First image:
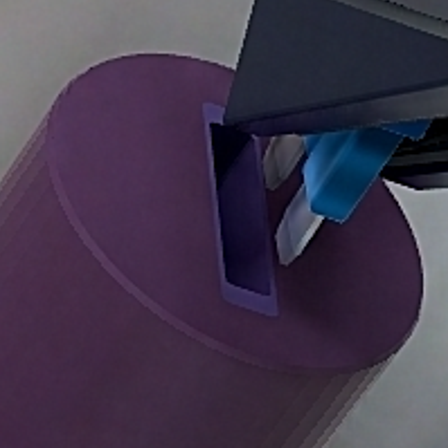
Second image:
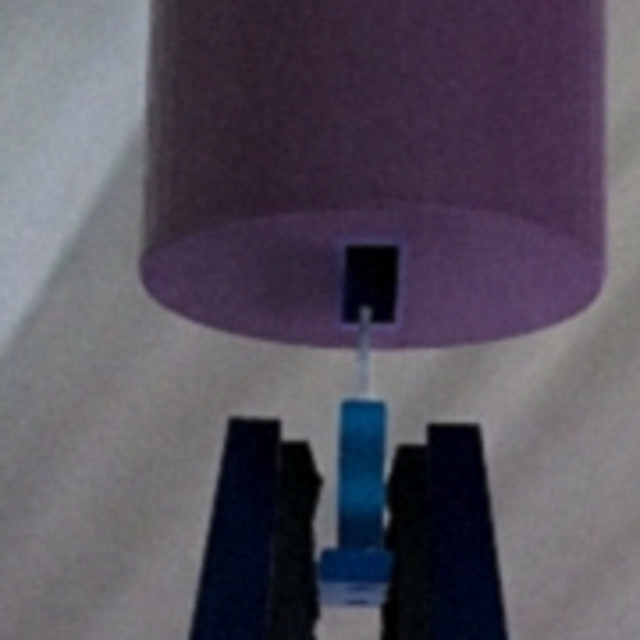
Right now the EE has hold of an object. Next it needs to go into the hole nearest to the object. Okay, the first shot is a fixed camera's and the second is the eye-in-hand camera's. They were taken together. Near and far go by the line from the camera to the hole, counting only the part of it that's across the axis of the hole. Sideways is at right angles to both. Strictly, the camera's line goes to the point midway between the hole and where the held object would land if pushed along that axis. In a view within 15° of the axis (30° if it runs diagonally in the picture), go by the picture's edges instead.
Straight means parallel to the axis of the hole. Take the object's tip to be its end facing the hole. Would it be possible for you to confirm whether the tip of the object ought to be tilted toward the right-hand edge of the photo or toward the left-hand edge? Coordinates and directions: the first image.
It ought to be tilted toward the left-hand edge.
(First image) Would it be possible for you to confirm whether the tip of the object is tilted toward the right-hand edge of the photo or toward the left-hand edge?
It is tilted toward the right-hand edge.
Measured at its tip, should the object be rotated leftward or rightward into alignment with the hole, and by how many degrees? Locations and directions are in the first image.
Leftward, 2.6°
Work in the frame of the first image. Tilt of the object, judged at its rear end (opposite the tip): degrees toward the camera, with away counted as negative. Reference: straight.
-4.8°
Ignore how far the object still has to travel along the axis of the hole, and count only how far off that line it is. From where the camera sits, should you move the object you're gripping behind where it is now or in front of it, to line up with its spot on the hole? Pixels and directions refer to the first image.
Behind
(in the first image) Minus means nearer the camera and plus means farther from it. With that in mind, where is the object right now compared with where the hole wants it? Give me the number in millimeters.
-4 mm
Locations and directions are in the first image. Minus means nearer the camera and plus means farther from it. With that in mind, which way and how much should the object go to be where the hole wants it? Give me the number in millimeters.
+4 mm
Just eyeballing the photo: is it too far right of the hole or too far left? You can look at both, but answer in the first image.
It's too far right.
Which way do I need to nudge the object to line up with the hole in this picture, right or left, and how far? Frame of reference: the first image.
Left, 2 mm
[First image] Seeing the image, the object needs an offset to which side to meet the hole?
The left
